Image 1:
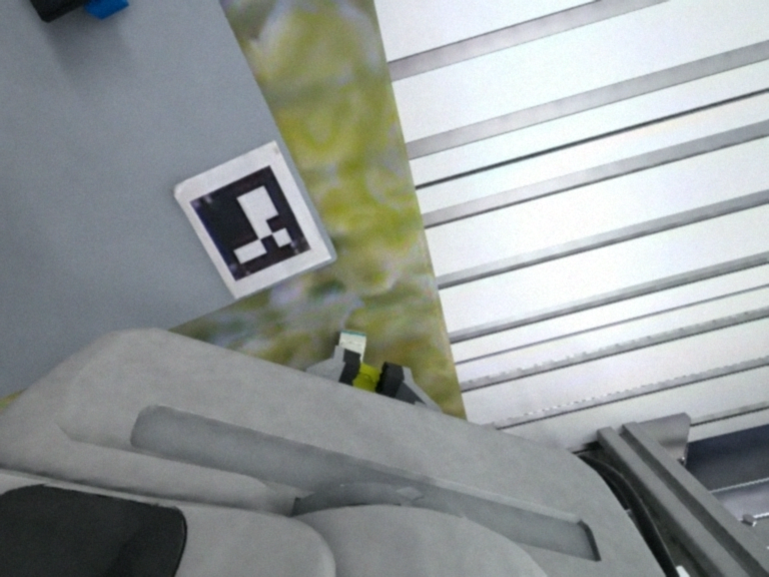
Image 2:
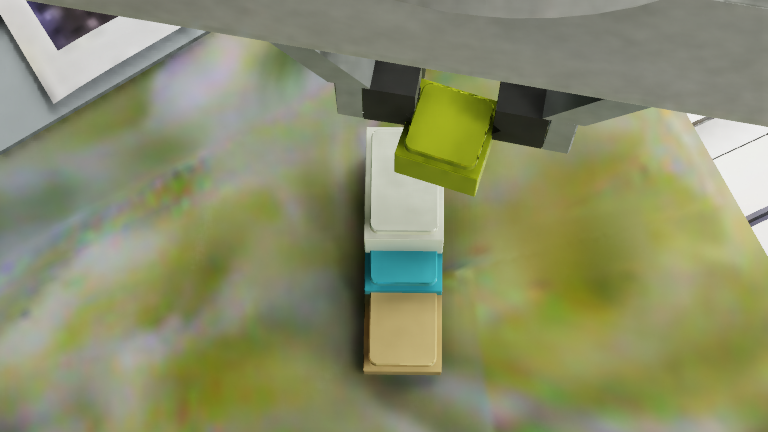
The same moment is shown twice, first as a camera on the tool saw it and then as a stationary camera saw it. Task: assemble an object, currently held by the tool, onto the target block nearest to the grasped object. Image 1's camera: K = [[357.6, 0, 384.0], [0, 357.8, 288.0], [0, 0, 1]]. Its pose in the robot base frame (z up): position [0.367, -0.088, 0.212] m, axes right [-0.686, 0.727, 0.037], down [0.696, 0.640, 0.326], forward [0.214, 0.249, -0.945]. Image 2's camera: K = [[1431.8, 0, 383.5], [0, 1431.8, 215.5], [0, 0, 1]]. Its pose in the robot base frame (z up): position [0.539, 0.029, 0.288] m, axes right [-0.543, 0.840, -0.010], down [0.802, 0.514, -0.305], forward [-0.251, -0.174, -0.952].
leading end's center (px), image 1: x=361, y=375
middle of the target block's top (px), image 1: x=349, y=360
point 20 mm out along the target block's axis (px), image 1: x=347, y=378
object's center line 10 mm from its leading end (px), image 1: x=361, y=386
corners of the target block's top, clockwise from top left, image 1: x=340, y=342, x=363, y=346, x=357, y=377, x=335, y=373
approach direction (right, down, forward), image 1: [-0.04, -0.33, 0.94]
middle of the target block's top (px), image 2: x=404, y=179
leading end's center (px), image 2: x=446, y=147
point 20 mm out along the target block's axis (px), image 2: x=404, y=144
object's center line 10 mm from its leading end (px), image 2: x=449, y=127
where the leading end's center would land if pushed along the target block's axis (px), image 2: x=444, y=176
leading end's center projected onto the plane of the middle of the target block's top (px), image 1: x=362, y=361
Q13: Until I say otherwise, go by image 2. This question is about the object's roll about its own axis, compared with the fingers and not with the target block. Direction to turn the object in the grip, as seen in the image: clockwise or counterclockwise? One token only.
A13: counterclockwise
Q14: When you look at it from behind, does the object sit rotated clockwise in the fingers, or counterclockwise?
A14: clockwise
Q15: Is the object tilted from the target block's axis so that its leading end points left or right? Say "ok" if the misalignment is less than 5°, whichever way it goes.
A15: ok
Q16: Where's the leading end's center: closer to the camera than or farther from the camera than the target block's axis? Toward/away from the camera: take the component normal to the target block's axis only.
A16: farther
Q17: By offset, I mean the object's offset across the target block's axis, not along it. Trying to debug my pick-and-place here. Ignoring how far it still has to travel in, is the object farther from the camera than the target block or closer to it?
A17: Farther
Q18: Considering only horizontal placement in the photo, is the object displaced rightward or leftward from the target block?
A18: It's displaced rightward.
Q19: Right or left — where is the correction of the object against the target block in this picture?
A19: Left
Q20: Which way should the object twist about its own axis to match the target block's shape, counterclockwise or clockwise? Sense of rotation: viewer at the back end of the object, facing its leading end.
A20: counterclockwise
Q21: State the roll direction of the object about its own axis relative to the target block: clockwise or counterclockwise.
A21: clockwise
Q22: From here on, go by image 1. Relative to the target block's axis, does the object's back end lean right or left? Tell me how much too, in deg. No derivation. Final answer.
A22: 0°
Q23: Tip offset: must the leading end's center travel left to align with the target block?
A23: yes
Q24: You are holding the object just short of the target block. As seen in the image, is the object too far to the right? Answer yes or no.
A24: Yes
